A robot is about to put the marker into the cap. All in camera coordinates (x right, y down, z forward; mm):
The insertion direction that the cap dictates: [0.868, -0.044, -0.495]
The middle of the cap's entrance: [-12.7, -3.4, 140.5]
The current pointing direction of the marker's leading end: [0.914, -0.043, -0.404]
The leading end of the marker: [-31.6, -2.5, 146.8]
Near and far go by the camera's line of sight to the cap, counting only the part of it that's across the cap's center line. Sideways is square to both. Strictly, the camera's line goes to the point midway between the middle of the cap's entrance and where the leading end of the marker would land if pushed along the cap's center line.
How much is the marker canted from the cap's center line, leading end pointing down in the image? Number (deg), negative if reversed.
0
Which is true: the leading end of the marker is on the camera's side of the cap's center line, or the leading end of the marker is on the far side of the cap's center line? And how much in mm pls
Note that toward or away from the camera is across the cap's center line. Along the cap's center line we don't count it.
Camera's side, 3.9 mm
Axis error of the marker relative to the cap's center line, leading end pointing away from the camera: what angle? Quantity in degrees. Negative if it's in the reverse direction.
6
